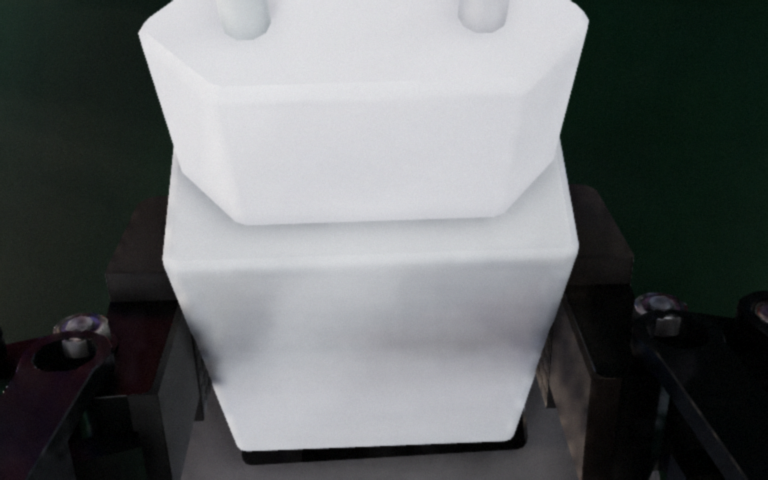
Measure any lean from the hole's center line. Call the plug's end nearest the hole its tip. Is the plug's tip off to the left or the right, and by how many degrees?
The left, 7.8°
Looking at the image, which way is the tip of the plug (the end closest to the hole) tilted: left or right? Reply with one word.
left
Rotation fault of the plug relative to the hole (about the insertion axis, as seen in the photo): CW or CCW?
CCW
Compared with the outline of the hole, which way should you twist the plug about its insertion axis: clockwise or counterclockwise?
Twist it clockwise.
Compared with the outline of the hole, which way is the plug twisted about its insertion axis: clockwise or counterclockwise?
It's twisted counterclockwise.
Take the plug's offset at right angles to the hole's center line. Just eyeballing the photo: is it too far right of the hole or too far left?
It's too far left.
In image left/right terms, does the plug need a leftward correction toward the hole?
No
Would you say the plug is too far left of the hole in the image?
Yes
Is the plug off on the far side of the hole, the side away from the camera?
No
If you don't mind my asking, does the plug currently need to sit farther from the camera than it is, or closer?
farther
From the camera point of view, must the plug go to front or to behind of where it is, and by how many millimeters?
To behind, 1.6 mm
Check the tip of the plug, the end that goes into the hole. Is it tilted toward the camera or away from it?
Away from it
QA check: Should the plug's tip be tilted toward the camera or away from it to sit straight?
The tip should be tilted 3.4° toward the camera.
